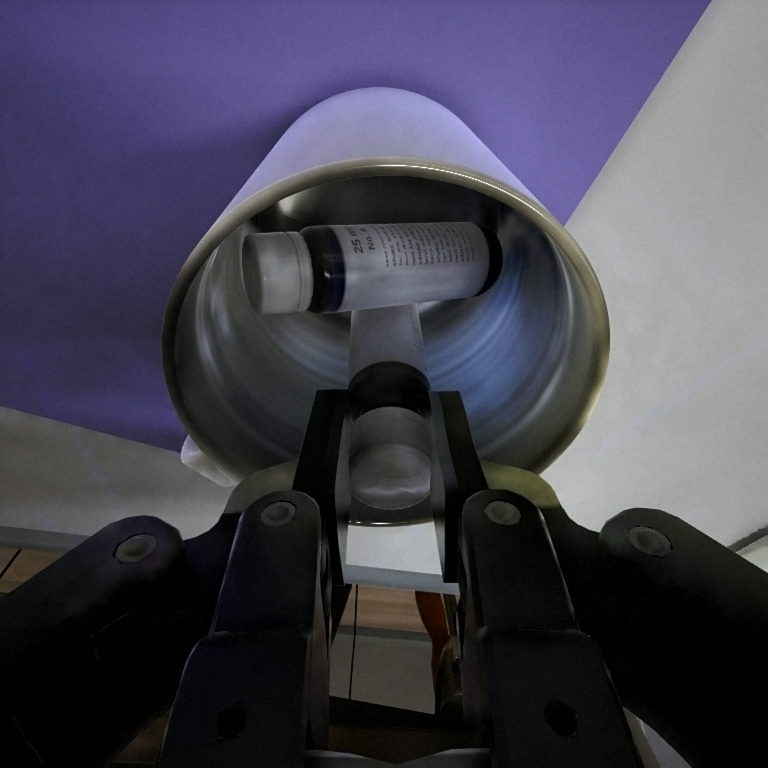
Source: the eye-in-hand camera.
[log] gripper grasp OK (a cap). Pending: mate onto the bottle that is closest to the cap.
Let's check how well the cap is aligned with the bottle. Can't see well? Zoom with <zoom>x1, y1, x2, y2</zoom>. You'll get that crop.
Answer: <zoom>270, 380, 420, 530</zoom>
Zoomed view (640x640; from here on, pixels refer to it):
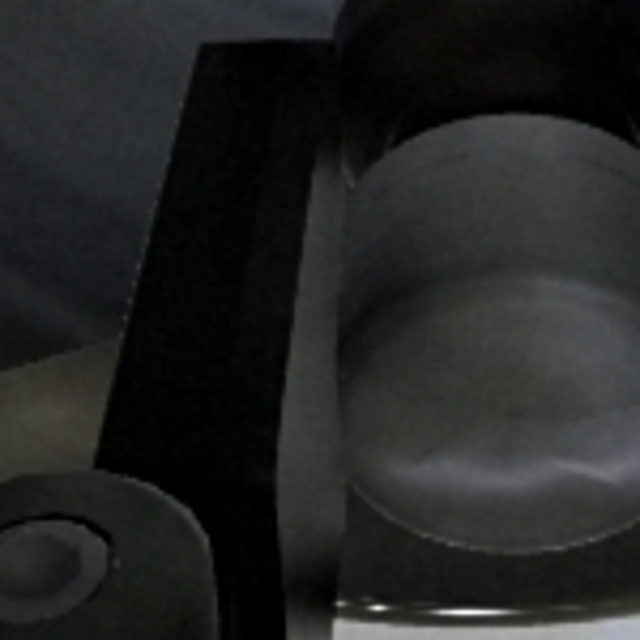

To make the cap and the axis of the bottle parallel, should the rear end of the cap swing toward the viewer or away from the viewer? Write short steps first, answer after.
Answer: Leading end at (514, 257)
10 mm back along its center line: (516, 378)
If it were straight, that would be at (520, 385)
The difference has a component of 6.5 px toward the viewer
At about 12.71 px/mm, that's 6.5 / 12.71 = 0.5 mm
Its rear end leans asin(0.5 / 10) = 3° that way, so its leading end points away from the viewer
=> away

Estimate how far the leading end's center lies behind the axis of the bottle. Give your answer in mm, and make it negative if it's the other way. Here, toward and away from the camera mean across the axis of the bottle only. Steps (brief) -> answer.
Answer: Leading end at (514, 257), bottle at (515, 212)
Gap along the axis ≈ 5.5 mm
Pushed straight on, it lands at (510, 193)
Its miss has a component of 18.9 px toward the viewer
Scale that way ≈ 12.24 px/mm
Offset = 18.9 / 12.24 = 1.5 mm
=> -1.5

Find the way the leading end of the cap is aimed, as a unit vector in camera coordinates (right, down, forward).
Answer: [0.00, -0.56, 0.83]

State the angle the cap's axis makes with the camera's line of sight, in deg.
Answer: 41 degrees
